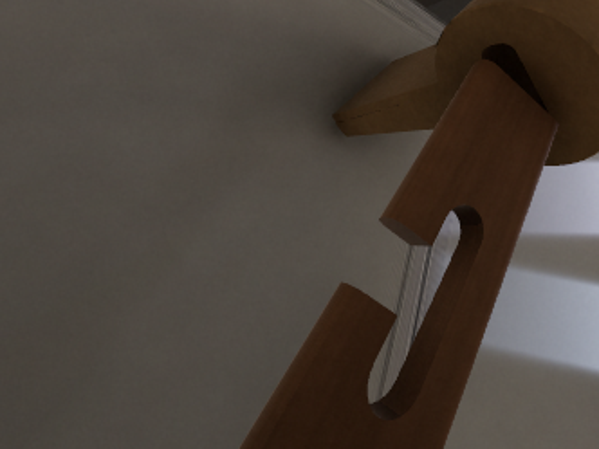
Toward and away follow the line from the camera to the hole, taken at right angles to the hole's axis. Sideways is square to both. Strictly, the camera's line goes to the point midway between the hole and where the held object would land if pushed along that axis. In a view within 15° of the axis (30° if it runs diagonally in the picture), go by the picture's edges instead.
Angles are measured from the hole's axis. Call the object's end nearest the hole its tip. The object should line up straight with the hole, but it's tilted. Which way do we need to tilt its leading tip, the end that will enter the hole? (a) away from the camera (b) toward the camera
a
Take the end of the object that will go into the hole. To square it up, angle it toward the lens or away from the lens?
Away from the lens
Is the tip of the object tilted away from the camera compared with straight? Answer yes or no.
no
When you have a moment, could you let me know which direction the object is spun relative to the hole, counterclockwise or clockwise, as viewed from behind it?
Counterclockwise
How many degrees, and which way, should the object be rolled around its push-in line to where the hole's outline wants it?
14° clockwise.
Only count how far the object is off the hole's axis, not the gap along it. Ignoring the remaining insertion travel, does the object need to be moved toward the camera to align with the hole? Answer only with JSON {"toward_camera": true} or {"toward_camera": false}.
{"toward_camera": false}
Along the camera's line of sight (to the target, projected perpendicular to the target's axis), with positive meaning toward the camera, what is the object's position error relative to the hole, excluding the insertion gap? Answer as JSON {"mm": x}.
{"mm": 2}
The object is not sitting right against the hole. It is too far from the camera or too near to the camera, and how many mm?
Too near to the camera, by 2 mm.
